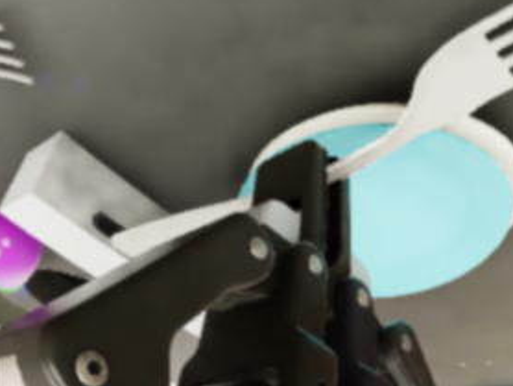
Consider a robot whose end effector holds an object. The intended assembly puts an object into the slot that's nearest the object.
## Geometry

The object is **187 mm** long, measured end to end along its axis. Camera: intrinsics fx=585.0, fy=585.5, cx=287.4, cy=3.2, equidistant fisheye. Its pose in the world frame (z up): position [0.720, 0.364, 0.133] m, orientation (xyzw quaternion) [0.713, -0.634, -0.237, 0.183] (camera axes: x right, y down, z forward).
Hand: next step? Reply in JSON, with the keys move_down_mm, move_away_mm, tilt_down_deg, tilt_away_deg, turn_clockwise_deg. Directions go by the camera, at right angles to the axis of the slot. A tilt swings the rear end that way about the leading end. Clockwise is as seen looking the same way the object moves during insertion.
{"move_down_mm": -5.9, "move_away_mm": 2.8, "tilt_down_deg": 0, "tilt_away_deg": -1, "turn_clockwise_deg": 0}
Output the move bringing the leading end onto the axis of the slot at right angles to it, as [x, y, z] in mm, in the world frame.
[1.8, 1.8, -6.0]
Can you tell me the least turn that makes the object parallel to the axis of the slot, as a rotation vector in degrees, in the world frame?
[-1, -1, 0]
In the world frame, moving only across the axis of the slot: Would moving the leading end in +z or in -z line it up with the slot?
-z
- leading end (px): [121, 249]
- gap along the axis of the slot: 2 mm
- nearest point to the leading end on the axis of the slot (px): [120, 232]
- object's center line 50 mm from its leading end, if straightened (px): [214, 214]
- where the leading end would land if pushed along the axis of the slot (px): [118, 250]
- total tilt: 1°
